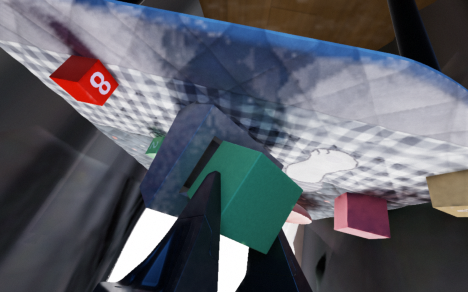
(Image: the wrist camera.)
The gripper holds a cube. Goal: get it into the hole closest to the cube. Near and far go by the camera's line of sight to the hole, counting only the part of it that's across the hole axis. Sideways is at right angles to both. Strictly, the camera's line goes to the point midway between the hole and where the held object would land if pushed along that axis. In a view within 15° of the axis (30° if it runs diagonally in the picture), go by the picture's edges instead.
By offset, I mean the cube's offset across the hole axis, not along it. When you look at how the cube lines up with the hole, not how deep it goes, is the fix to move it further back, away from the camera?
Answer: No
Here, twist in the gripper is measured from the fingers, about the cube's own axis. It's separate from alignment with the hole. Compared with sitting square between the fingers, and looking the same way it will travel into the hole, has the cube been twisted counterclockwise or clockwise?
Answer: clockwise
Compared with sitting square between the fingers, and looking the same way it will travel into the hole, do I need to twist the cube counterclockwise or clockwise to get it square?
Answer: counterclockwise
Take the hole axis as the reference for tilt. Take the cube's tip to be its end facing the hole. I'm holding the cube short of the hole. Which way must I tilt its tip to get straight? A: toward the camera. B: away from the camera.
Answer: A
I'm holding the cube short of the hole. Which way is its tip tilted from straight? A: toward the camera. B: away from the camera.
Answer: B
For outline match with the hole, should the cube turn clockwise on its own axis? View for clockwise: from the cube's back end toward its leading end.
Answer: No
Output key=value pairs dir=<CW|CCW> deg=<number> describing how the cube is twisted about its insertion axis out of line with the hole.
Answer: dir=CW deg=3
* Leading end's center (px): [227, 180]
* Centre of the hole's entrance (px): [220, 176]
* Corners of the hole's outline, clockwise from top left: [214, 135], [253, 164], [225, 212], [178, 193]
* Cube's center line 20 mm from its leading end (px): [239, 189]
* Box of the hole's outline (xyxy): [178, 135, 253, 212]
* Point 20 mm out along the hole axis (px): [233, 185]
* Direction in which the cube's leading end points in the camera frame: [-0.49, -0.16, 0.86]
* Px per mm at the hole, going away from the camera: 0.9
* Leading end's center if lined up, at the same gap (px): [223, 178]
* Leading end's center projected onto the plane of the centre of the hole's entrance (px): [224, 178]
